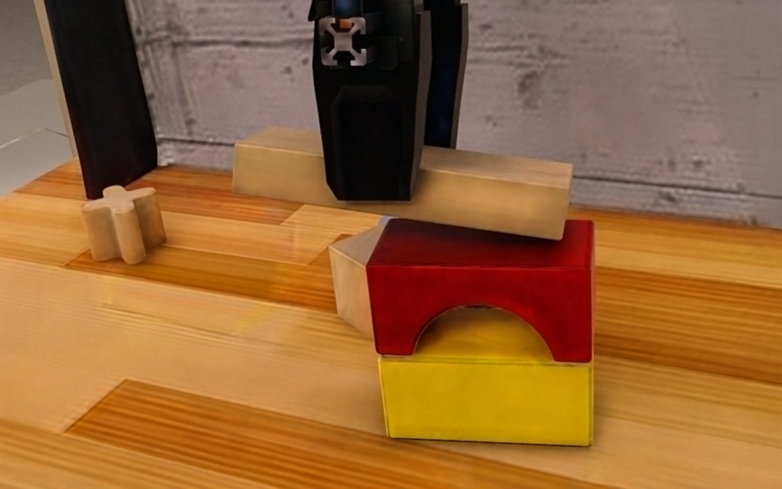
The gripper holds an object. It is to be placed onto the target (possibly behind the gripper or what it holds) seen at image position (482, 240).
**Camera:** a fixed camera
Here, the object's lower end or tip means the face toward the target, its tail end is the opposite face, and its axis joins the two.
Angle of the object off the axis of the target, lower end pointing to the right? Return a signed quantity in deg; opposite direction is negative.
-10
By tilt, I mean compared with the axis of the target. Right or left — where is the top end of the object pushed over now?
It is pushed over to the right.
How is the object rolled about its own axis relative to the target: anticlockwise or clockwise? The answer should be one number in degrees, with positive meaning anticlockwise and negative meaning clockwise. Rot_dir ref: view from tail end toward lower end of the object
0
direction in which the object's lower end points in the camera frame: [-0.08, 0.95, 0.30]
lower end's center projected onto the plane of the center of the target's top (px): (406, 240)
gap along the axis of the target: 11 mm
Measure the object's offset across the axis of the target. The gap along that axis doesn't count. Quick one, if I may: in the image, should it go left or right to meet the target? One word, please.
right
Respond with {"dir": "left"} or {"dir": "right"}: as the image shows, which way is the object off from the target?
{"dir": "left"}
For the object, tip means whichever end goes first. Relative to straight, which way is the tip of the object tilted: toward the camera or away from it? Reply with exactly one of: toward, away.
toward
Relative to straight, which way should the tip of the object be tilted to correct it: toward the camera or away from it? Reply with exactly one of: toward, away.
away
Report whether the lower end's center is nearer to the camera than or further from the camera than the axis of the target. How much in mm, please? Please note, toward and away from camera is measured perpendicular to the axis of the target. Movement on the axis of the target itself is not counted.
further, 4 mm
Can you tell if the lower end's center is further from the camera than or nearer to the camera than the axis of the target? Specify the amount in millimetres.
further, 4 mm
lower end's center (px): (402, 203)
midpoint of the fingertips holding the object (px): (394, 183)
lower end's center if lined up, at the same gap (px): (480, 203)
